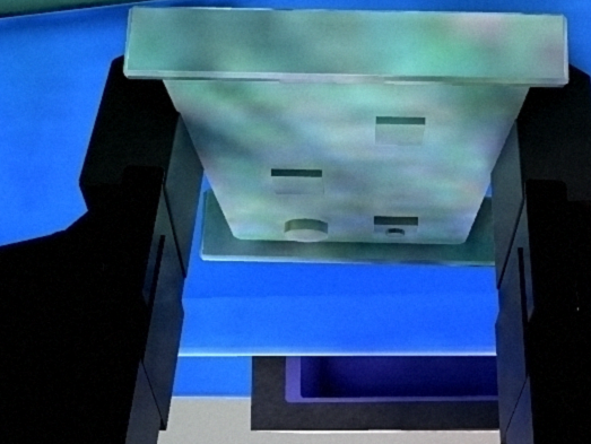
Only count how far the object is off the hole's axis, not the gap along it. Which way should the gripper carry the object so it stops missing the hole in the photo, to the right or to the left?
It should carry it to the right.

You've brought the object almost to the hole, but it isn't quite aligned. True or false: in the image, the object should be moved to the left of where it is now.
False

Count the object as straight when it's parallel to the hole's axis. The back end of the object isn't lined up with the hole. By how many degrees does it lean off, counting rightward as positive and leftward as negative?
+16°

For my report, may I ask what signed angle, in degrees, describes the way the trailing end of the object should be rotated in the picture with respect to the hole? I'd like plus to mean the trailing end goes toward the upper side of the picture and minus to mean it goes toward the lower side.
-3°

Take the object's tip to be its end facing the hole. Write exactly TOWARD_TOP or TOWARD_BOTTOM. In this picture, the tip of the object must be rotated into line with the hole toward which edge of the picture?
TOWARD_TOP

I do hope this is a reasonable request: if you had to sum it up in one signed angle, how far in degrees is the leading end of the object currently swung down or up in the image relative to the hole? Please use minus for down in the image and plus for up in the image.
-3°

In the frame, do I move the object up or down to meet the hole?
down

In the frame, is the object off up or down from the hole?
up

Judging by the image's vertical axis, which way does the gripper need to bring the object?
Down
